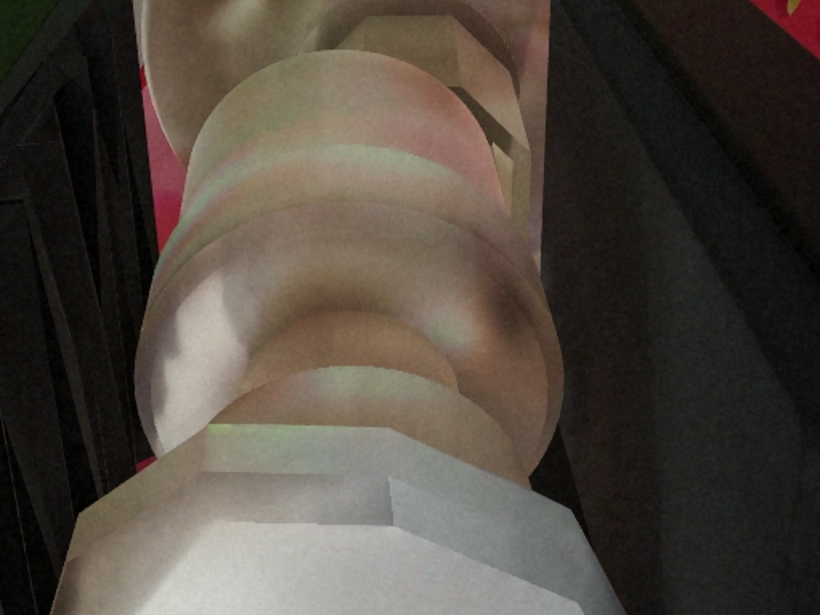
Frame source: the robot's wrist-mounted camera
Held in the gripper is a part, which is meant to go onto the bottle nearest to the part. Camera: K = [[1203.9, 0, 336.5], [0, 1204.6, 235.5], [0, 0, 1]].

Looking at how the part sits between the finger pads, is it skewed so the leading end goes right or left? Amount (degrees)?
Right, 1°
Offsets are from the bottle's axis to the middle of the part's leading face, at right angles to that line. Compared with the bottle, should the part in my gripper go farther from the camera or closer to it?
It should go farther from the camera.
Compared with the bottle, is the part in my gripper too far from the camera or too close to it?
It's too close to the camera.
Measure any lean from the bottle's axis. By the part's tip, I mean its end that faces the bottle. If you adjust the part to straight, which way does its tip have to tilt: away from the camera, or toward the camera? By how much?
Away from the camera, 3 degrees
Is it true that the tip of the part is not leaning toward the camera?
No
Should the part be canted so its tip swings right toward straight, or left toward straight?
Right
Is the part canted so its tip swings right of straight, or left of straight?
Left
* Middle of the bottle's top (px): (410, 202)
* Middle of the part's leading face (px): (341, 198)
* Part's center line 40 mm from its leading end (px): (332, 578)
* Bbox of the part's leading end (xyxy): [187, 50, 497, 329]
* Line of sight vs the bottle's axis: 23°
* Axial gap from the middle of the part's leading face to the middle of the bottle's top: 3 mm
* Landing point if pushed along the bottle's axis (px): (343, 181)
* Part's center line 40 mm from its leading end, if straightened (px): (300, 540)
